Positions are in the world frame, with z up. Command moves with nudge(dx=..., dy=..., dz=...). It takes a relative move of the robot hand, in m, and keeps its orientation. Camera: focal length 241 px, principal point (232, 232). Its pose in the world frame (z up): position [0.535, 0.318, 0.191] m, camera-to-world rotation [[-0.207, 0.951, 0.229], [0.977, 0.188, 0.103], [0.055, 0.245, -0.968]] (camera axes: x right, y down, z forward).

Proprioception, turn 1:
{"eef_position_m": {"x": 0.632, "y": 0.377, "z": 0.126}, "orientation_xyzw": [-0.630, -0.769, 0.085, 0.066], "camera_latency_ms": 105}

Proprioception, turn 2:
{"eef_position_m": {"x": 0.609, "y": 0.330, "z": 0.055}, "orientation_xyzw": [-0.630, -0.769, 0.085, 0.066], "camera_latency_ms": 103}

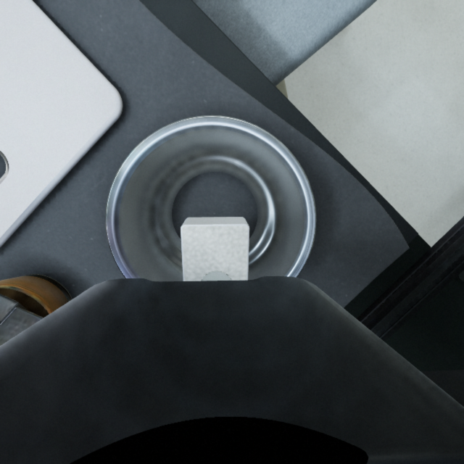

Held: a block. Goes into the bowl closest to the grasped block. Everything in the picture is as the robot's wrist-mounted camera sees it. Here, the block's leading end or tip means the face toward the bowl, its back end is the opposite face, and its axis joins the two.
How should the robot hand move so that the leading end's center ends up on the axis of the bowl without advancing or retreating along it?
nudge(dx=-0.026, dy=-0.006, dz=0.000)
